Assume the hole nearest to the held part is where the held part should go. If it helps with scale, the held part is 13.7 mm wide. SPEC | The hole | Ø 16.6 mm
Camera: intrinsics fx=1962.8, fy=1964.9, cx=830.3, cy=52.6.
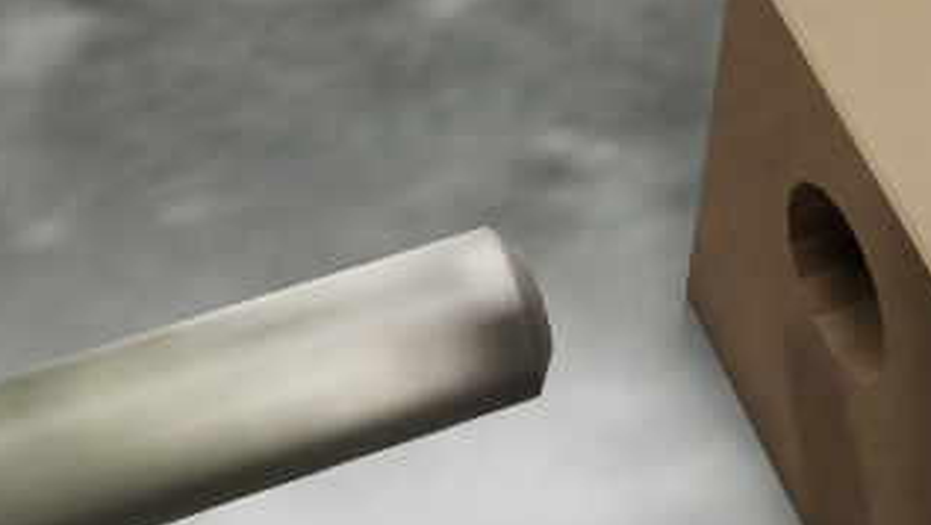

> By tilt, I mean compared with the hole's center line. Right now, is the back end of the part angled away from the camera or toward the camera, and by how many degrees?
Away from the camera, 3 degrees
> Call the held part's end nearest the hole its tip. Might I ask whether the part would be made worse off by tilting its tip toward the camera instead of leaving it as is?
Yes
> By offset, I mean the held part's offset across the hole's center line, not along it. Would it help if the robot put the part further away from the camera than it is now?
No
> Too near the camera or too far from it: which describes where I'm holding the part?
Too far from it.
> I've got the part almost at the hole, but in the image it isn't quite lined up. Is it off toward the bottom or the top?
top
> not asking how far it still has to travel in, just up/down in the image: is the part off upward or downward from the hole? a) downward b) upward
b
